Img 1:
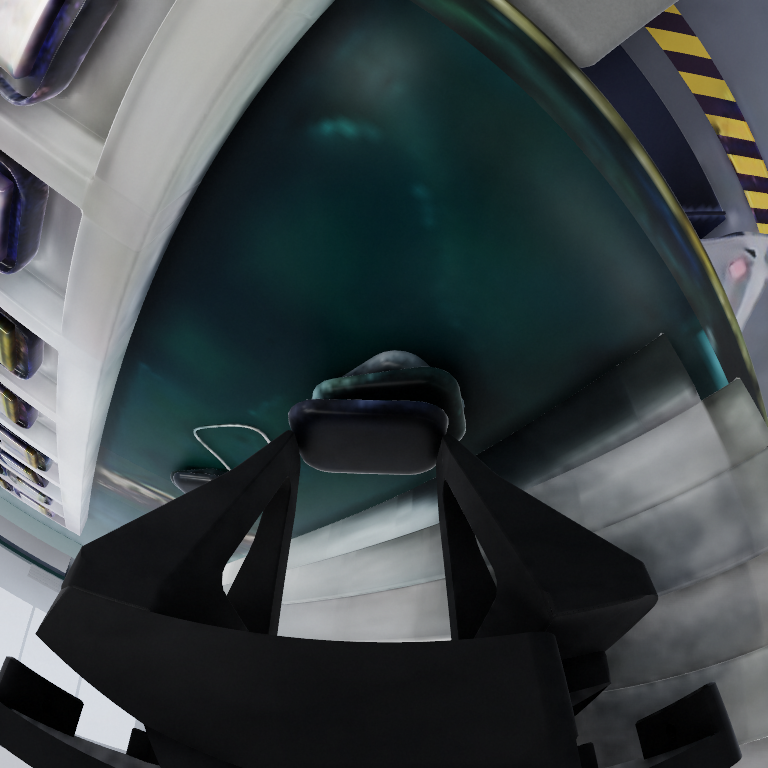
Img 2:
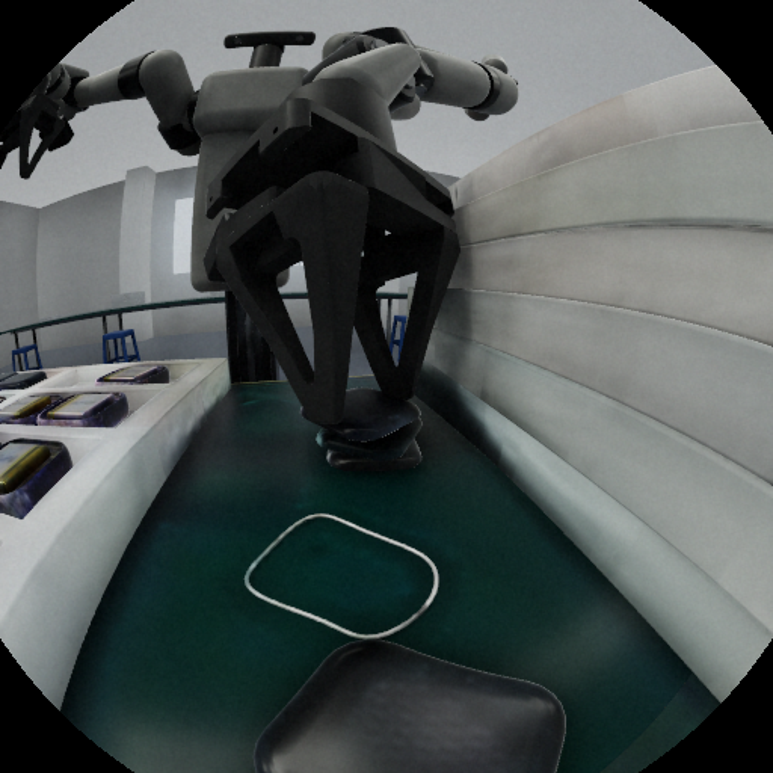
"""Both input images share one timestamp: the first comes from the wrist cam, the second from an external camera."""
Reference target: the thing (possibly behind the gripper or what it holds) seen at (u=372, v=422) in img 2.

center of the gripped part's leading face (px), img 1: [368, 438]
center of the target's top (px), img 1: [390, 424]
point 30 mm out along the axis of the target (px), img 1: [382, 511]
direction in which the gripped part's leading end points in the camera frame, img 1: [0.03, -0.76, 0.65]
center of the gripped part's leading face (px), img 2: [362, 412]
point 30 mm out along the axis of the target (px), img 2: [373, 355]
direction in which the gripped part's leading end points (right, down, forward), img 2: [-0.11, 0.95, 0.30]
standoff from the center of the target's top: 6.3 mm
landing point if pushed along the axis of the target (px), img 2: [362, 426]
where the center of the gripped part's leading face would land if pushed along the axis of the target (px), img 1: [370, 422]
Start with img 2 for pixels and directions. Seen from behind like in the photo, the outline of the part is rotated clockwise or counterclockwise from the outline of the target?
clockwise
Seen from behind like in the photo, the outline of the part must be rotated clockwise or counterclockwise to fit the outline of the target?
counterclockwise
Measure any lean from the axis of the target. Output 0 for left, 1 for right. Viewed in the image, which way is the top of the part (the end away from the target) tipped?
1
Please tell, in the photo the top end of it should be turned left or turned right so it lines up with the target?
left
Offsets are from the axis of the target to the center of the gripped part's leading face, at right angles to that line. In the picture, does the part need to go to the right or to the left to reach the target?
It needs to go to the right.
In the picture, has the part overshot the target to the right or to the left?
It has overshot to the left.
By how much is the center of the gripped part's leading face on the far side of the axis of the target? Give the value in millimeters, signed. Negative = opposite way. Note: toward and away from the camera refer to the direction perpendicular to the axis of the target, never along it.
-4.4
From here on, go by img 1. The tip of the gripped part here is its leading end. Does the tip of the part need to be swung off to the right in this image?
Yes.
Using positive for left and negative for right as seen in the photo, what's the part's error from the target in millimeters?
+6.2 mm
